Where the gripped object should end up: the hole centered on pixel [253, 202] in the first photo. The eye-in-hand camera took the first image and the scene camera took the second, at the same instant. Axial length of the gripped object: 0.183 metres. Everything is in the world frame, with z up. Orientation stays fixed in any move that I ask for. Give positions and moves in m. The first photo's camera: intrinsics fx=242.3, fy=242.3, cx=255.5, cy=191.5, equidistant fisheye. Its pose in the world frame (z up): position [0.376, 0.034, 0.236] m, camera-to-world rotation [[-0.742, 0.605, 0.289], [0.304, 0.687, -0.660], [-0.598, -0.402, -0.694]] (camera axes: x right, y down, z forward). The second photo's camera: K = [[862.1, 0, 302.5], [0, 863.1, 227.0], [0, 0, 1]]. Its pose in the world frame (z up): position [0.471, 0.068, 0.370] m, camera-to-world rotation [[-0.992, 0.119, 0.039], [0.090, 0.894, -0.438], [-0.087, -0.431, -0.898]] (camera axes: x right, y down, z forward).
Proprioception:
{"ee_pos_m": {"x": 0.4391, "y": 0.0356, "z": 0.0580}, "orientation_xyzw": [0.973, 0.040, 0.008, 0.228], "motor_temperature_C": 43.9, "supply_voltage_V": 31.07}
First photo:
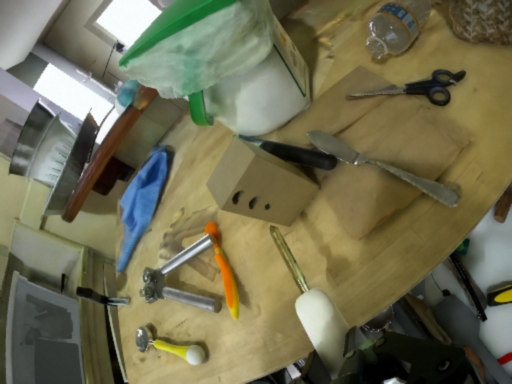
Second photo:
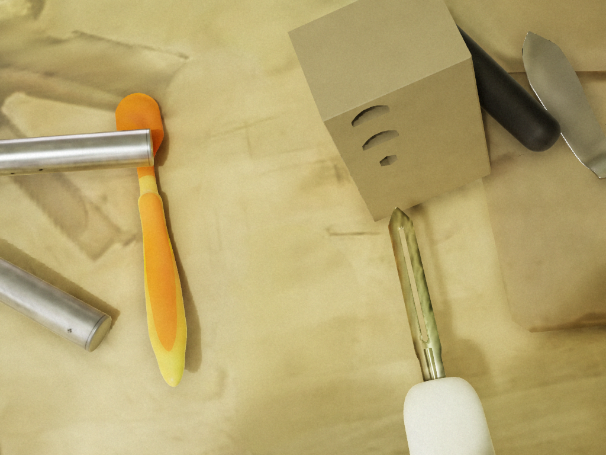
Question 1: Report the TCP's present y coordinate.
0.0356 m

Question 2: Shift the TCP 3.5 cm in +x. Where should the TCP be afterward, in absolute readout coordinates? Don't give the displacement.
{"x": 0.4741, "y": 0.0356, "z": 0.0580}
